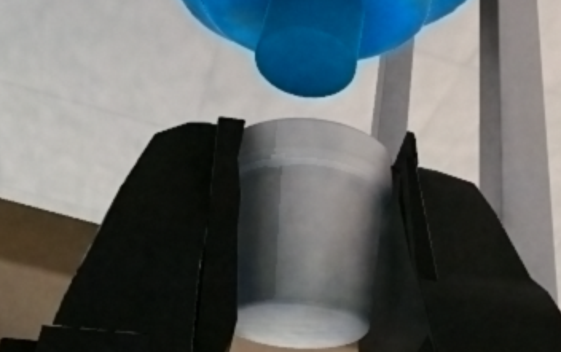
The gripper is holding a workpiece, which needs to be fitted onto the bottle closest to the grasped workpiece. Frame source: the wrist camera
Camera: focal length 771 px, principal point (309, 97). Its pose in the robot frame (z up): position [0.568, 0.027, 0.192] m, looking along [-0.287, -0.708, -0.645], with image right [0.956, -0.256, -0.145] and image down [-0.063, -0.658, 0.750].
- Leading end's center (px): (306, 162)
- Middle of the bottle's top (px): (304, 65)
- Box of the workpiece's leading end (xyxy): [219, 115, 393, 201]
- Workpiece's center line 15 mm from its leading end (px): (299, 260)
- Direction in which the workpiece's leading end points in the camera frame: [0.05, -0.83, 0.56]
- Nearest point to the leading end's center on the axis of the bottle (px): (290, 135)
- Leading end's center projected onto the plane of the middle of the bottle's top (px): (318, 92)
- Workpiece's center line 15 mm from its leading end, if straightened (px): (289, 254)

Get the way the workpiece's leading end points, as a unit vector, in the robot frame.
[-0.06, 0.13, -0.99]

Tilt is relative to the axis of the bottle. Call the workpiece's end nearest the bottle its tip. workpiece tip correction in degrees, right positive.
6

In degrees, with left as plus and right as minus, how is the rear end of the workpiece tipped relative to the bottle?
-6°

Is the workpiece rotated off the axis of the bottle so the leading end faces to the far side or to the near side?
Near side

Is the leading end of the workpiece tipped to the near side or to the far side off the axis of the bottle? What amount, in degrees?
Near side, 6°

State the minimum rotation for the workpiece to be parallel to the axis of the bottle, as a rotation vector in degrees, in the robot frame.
[-8, -3, 0]

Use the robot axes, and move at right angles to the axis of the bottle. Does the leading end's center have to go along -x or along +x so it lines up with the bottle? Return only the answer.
-x

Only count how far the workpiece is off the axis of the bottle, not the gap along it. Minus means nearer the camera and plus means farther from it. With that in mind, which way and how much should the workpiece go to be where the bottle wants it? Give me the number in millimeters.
-5 mm

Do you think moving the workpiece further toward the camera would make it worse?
No
